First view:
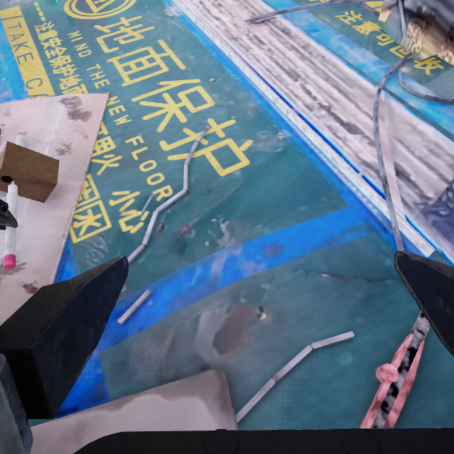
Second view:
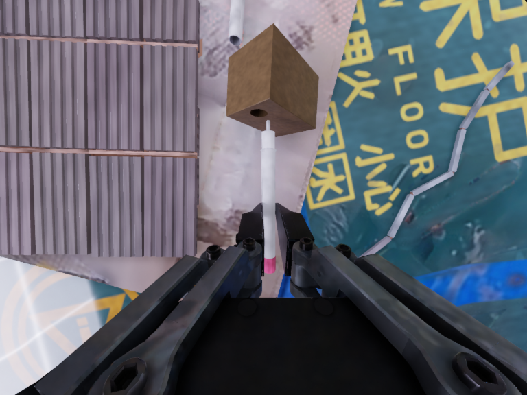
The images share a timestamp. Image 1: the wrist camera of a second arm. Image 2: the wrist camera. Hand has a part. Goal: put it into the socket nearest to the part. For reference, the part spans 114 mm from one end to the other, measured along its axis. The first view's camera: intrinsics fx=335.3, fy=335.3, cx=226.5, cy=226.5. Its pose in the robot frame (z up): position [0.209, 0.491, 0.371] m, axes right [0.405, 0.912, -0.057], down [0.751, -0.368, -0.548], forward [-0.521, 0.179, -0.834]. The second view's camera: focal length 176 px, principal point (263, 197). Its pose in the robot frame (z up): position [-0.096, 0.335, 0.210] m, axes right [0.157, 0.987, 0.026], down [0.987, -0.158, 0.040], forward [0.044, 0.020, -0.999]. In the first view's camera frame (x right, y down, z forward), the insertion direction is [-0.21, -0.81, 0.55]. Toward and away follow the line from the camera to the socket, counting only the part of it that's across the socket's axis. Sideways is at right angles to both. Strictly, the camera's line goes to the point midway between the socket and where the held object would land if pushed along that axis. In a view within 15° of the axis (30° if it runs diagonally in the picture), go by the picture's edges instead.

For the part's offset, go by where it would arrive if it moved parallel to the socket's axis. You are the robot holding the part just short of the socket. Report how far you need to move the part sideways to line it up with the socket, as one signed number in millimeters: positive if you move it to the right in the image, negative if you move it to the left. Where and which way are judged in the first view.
-6.4 mm

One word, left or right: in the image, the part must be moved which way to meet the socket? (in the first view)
left

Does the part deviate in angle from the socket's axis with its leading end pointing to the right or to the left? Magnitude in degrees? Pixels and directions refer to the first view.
Left, 5°

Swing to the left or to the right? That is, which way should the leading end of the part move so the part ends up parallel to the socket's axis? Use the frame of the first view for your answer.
Right
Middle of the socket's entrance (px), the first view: (6, 179)
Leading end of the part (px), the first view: (13, 181)
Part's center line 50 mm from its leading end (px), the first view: (11, 215)
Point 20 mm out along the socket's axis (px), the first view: (4, 191)
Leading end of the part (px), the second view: (268, 120)
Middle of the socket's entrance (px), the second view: (258, 113)
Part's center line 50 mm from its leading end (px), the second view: (268, 189)
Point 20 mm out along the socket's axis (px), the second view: (257, 141)
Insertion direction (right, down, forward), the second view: [0.05, -1.00, -0.04]
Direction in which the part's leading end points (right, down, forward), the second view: [-0.01, -0.99, -0.12]
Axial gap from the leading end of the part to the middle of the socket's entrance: 3.7 mm
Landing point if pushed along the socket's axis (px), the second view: (268, 114)
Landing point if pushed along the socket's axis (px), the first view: (13, 178)

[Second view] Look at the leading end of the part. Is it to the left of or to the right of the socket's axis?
Right
